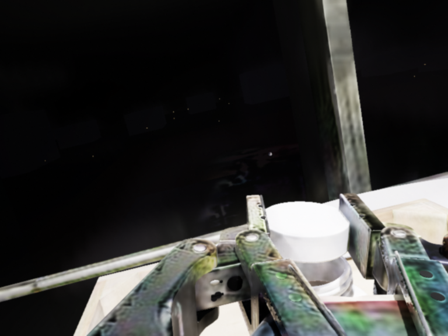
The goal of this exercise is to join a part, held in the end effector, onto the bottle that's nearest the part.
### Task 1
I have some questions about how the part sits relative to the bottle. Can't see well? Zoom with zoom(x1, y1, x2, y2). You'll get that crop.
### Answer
zoom(250, 170, 410, 330)
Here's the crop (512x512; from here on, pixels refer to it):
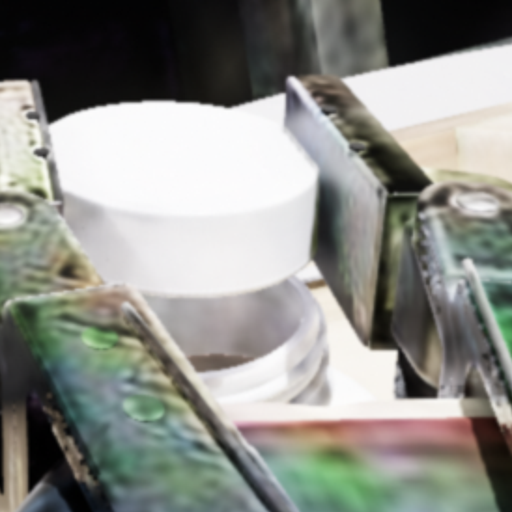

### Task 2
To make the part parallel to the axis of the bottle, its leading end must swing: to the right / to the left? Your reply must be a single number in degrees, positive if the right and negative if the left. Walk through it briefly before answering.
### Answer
Leading end at (170, 226)
10 mm back along its center line: (171, 161)
If it were straight, that would be at (159, 162)
The difference has a component of 11.6 px to the right
At about 7.28 px/mm, that's 11.6 / 7.28 = 1.6 mm
Its rear end leans asin(1.6 / 10) = 9° that way, so its leading end points to the left
=> 9

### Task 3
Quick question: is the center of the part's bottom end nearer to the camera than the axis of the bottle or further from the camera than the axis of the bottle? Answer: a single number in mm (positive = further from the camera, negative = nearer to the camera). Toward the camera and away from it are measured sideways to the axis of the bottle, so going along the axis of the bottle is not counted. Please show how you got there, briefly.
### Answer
Leading end at (170, 226), bottle at (192, 309)
Gap along the axis ≈ 15.4 mm
Pushed straight on, it lands at (185, 321)
Its miss has a component of 11.8 px nearer to the camera
Scale that way ≈ 3.71 px/mm
Offset = 11.8 / 3.71 = 3.2 mm
=> -3.2

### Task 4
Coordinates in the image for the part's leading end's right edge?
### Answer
(316, 230)

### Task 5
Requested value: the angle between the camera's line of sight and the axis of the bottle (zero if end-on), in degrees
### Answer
59°

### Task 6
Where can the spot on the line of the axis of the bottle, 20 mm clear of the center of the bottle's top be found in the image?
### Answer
(172, 186)
